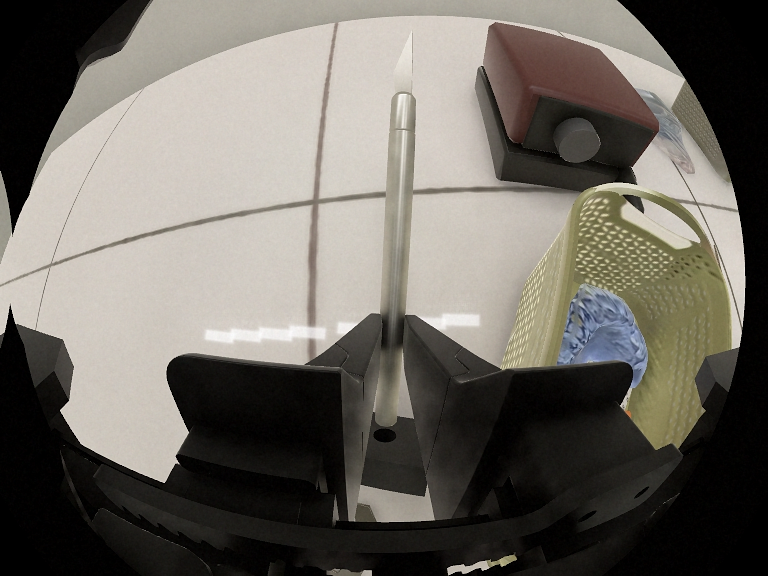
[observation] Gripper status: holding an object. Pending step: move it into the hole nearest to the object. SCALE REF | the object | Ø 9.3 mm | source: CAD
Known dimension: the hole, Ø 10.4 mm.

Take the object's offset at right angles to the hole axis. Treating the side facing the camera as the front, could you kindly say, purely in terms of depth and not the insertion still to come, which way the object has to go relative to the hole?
Toward the back

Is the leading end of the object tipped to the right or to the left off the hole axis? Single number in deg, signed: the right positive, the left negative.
0

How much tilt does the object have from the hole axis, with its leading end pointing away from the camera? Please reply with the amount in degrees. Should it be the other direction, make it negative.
1

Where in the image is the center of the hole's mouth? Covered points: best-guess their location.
(384, 435)

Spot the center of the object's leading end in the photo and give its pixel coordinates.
(385, 421)

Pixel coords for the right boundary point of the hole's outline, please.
(396, 435)

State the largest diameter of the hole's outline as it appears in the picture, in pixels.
23 px

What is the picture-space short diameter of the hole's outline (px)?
14 px

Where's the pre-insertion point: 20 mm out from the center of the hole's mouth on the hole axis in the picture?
(387, 399)

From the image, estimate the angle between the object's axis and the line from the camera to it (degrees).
52°

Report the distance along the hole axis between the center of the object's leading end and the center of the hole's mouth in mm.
10 mm

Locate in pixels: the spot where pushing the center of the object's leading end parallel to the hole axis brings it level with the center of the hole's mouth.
(384, 439)
